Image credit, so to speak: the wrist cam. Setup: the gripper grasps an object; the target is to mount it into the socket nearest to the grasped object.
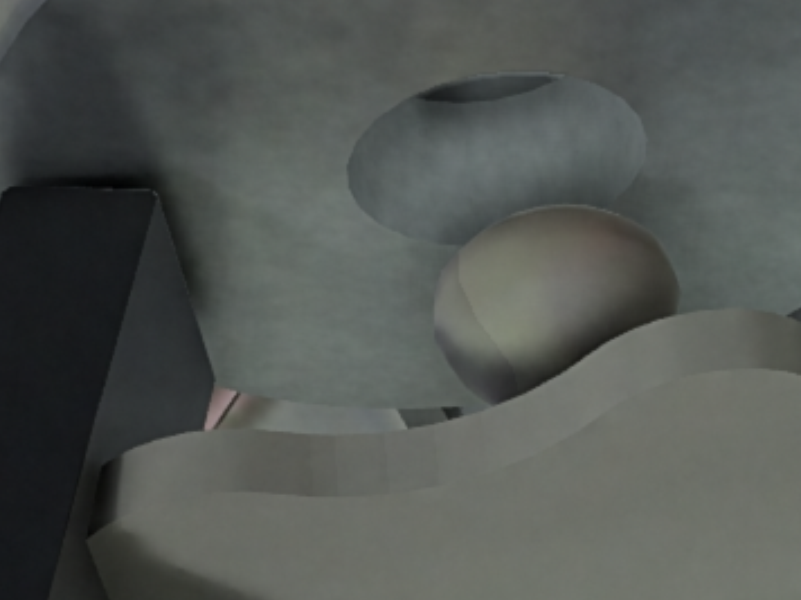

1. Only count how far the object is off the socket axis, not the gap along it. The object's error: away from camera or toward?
Away from the camera.
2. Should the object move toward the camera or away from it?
toward
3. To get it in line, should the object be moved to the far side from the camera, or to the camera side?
To the camera side, 5.7 mm.
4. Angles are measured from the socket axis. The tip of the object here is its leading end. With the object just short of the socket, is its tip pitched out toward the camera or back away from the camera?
Back away from the camera
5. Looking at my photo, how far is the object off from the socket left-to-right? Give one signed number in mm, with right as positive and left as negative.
+1.8 mm
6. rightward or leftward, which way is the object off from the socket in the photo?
rightward
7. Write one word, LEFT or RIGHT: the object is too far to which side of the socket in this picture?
RIGHT
